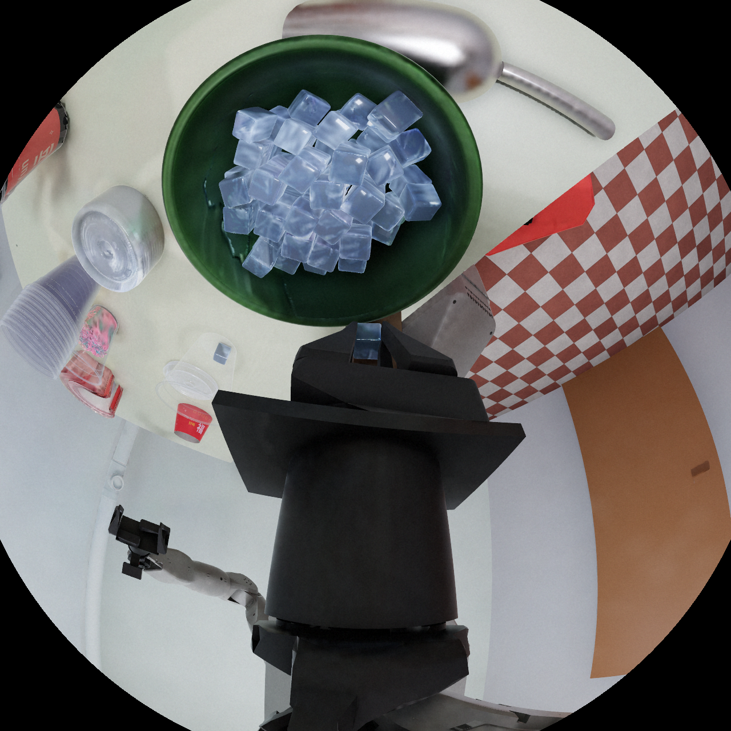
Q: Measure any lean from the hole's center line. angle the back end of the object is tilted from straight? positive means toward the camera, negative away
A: -5°

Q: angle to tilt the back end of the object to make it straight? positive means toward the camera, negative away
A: +5°

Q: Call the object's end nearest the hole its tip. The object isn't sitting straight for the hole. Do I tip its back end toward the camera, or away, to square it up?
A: Toward
